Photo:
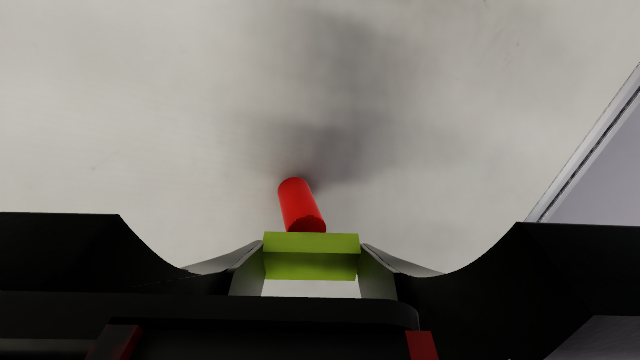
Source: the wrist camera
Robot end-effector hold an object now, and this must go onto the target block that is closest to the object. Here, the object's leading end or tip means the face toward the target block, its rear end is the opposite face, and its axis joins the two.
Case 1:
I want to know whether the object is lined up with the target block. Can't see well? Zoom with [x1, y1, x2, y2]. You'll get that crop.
[230, 180, 390, 340]
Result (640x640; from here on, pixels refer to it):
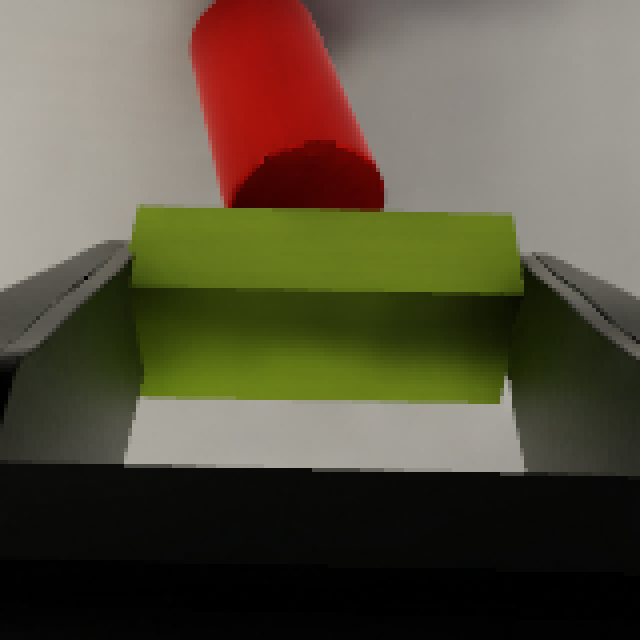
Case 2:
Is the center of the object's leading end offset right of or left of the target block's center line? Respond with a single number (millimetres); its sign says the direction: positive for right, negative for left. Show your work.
Leading end at [324, 267], target block at [307, 209]
Gap along the axis ≈ 13.1 mm
Pushed straight on, it lands at [305, 209]
Its miss has a component of 2.2 px left
Scale that way ≈ 6.65 px/mm
Offset = 2.2 / 6.65 = 0.3 mm
So: -0.3
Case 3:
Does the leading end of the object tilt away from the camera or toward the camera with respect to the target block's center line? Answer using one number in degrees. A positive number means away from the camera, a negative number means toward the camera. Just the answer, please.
-8
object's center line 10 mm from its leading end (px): [322, 329]
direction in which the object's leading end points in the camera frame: [-0.01, -0.63, 0.78]
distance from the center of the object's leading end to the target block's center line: 0.4 mm
